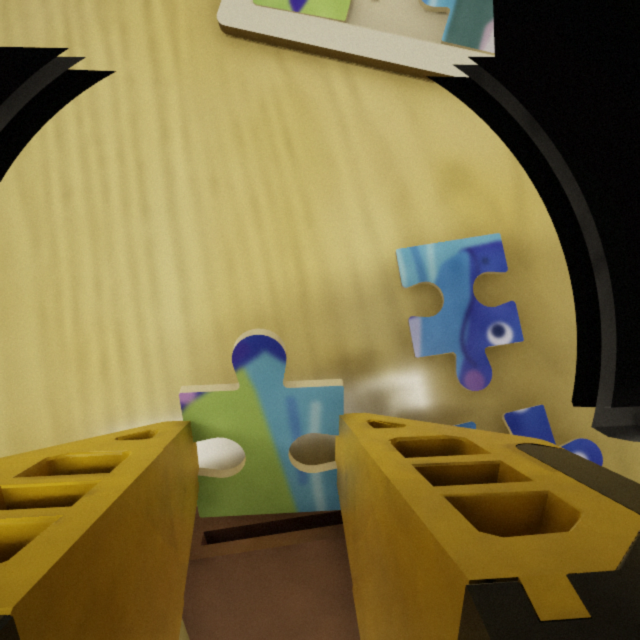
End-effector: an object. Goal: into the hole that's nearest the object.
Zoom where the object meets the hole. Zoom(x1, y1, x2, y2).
zoom(100, 260, 430, 590)
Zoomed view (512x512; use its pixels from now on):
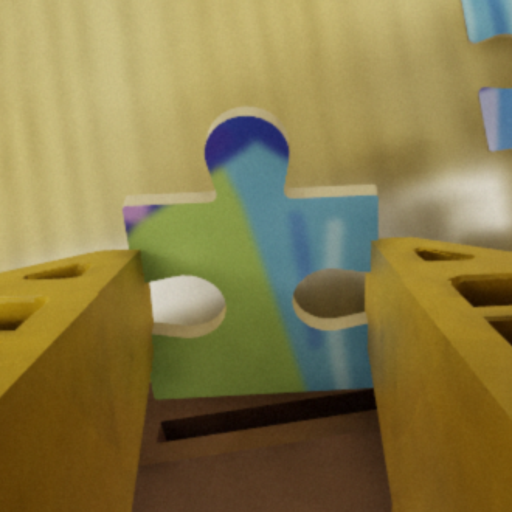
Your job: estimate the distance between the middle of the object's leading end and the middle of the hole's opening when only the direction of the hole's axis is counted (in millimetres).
5.0 mm
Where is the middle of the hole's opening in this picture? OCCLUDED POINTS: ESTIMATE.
(271, 414)
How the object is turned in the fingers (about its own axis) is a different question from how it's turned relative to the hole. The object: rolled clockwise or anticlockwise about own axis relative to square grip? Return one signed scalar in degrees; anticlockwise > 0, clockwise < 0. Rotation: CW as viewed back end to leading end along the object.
-1.6
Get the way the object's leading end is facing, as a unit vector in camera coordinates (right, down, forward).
[0.02, 0.88, 0.47]
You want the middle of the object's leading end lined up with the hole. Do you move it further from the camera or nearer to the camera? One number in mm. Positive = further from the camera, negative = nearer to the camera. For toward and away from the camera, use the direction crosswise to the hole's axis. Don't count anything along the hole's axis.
+0.5
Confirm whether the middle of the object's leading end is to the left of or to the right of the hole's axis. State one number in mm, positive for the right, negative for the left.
+0.3
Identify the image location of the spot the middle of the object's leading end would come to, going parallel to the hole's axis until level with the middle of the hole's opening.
(273, 417)
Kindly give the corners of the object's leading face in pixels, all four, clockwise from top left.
(156, 387), (376, 375), (377, 387), (154, 399)
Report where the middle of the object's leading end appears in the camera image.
(266, 387)
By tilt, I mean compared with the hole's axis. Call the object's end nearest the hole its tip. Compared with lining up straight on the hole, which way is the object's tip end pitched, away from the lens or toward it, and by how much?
Away from the lens, 6.0°
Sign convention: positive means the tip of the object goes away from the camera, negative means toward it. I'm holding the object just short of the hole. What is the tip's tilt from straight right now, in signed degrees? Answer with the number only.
6.0
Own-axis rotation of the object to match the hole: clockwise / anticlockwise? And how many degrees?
anticlockwise, 0.5°
